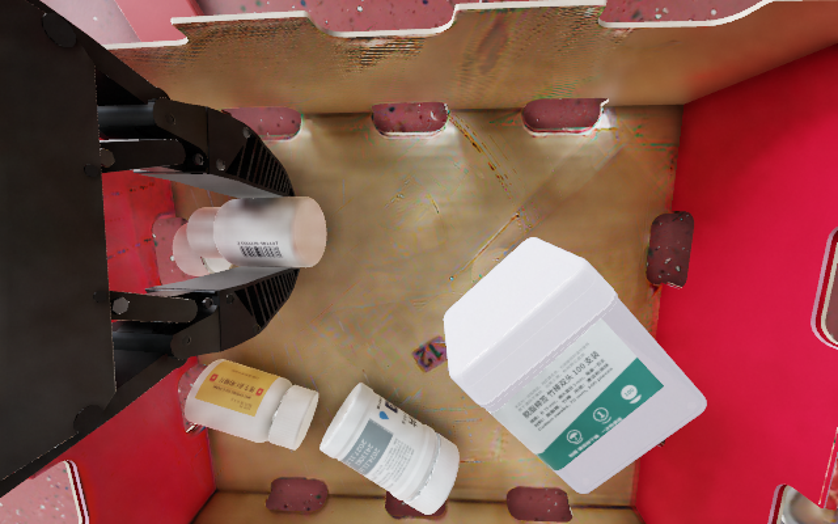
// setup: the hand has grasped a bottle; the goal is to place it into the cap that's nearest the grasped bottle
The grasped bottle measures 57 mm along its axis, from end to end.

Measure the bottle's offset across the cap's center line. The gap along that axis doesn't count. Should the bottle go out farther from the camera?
Yes
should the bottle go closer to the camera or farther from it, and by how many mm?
farther from the camera, 12 mm
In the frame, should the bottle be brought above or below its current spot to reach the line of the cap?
Below
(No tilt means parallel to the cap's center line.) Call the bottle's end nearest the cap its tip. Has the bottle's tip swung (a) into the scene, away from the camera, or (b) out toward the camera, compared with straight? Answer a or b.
a
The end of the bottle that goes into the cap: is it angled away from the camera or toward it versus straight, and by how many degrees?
Away from the camera, 8°
